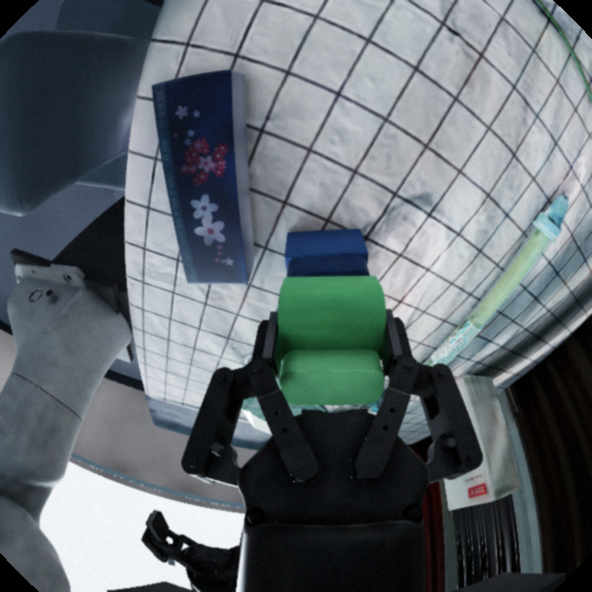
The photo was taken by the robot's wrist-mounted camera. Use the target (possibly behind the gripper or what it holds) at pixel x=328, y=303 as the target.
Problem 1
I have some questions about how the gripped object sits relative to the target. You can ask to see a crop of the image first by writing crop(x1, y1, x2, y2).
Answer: crop(210, 230, 410, 430)
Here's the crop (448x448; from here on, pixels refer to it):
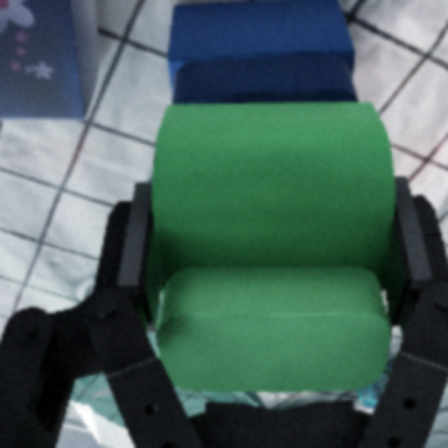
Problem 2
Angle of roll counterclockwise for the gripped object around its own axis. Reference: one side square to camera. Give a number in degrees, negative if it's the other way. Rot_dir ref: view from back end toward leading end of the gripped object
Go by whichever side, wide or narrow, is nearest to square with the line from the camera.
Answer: -3.3
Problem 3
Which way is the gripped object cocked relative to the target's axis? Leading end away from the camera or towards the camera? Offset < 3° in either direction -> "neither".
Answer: away
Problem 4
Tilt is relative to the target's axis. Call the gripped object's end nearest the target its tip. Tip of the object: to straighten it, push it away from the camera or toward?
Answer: Toward
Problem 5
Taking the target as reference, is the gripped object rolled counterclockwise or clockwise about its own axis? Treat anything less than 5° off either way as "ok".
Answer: ok
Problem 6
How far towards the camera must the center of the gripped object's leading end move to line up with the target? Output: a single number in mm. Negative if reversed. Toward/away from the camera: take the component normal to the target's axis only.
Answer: +0.9
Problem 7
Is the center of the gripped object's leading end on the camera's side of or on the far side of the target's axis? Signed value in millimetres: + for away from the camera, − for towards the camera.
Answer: +0.9
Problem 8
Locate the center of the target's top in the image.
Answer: (266, 164)
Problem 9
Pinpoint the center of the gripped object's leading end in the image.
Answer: (270, 194)
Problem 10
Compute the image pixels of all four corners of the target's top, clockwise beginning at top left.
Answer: (165, 97), (364, 88), (347, 219), (185, 226)
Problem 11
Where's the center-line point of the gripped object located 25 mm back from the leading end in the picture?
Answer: (272, 237)
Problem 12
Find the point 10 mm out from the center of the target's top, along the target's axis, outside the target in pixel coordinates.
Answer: (268, 186)
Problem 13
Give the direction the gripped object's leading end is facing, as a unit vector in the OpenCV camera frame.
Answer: [0.08, -0.42, 0.91]
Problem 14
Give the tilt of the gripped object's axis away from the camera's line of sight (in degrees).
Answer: 29.0
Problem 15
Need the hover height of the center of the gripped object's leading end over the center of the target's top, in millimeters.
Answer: 12.7
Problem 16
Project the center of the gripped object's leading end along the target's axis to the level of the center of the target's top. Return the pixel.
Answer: (267, 166)
